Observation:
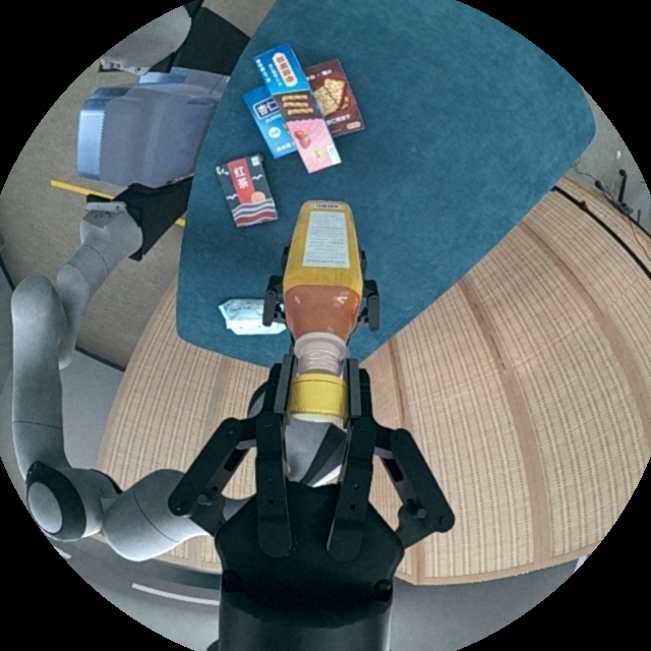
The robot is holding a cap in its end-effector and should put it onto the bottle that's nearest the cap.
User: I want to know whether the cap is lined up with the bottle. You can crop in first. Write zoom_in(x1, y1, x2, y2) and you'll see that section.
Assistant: zoom_in(250, 330, 360, 440)
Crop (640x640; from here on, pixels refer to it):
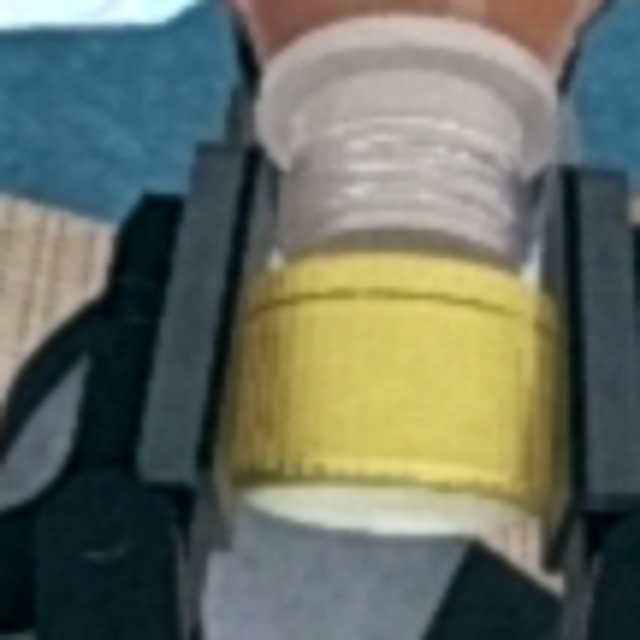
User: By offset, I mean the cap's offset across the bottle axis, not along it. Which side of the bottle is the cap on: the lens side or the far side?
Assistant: the lens side
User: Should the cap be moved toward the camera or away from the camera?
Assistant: away from the camera
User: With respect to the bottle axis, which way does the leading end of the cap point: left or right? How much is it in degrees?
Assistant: right, 1.7°
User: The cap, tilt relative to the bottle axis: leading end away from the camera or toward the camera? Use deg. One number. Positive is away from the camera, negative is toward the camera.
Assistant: -7.6
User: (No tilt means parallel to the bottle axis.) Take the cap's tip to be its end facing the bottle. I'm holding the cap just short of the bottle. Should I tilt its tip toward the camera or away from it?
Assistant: Away from the camera.
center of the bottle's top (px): (401, 284)
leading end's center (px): (402, 303)
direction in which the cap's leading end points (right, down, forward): [0.05, -0.85, 0.53]
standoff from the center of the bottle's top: 3.4 mm
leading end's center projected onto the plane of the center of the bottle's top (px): (403, 273)
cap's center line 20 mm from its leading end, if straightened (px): (396, 490)
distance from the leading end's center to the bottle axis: 2.5 mm
